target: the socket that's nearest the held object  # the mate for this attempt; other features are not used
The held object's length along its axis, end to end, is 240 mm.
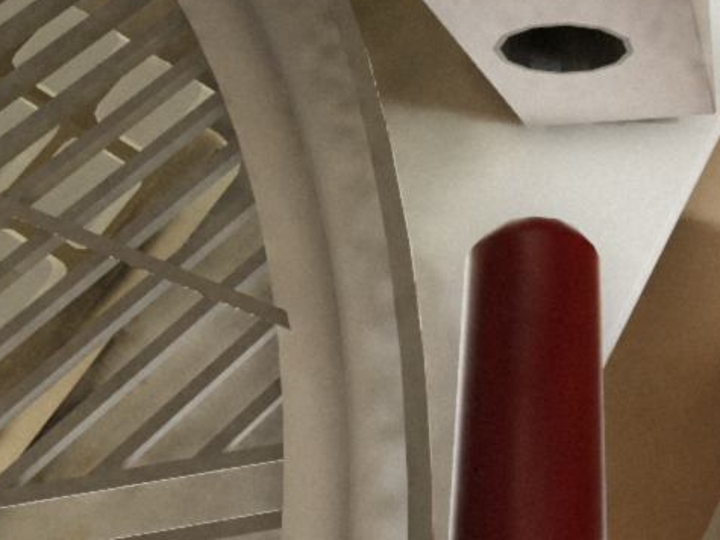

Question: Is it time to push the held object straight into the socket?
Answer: No. Swing the held object's rear end 9.7° away from the camera, pivoting on its leading end. Shift the held object 4.5 mm right and 1.6 mm toward the camera. Then guide it straight in.
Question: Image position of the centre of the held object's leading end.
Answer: (533, 233)
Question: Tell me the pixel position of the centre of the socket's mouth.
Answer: (563, 50)
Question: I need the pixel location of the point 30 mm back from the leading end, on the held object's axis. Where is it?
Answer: (530, 439)
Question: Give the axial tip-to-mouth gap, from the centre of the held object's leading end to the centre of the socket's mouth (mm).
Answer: 30.5 mm
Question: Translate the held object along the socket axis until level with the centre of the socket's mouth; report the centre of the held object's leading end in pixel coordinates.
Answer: (537, 53)
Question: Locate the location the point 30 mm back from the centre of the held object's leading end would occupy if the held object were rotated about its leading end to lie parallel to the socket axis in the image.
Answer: (529, 443)
